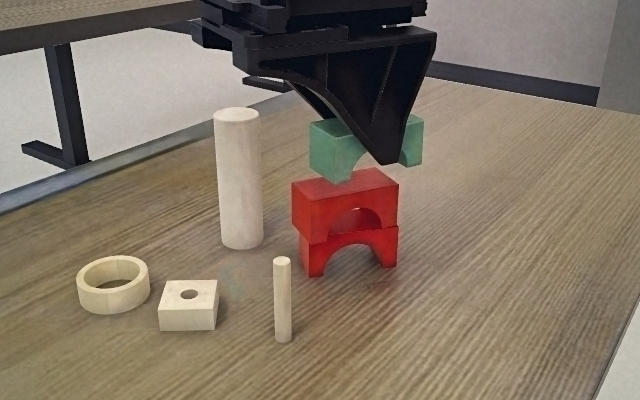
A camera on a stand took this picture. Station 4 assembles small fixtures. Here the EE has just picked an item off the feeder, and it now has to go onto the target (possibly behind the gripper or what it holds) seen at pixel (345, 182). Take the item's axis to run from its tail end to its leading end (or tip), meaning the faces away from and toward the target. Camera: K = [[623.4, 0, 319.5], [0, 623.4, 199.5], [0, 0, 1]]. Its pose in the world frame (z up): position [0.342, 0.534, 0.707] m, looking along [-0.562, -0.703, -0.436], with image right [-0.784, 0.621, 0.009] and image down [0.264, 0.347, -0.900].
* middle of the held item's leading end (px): (365, 166)
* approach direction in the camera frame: [-0.01, 0.90, 0.44]
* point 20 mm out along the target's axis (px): (346, 152)
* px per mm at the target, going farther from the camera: 0.7
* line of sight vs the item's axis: 67.4 degrees
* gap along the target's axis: 13 mm
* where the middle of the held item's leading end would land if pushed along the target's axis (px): (365, 185)

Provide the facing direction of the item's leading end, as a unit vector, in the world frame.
[-0.01, 0.01, -1.00]

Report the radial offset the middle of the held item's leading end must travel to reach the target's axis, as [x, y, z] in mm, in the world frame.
[6.5, -10.4, 0.0]

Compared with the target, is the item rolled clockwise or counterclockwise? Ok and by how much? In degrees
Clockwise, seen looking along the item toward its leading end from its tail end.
counterclockwise, 4.2 degrees

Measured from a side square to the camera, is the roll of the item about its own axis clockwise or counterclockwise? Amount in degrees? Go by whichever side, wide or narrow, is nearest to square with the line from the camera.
counterclockwise, 33.9 degrees

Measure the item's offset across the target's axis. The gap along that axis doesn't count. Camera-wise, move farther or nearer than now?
Farther

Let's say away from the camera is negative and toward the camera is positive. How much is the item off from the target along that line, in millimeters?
+3 mm

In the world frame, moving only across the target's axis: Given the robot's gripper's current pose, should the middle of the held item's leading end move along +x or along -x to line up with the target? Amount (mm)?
+x, 7 mm

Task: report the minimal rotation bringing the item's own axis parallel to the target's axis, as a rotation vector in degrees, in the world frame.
[-1, -1, 0]
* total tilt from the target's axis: 0.9 degrees
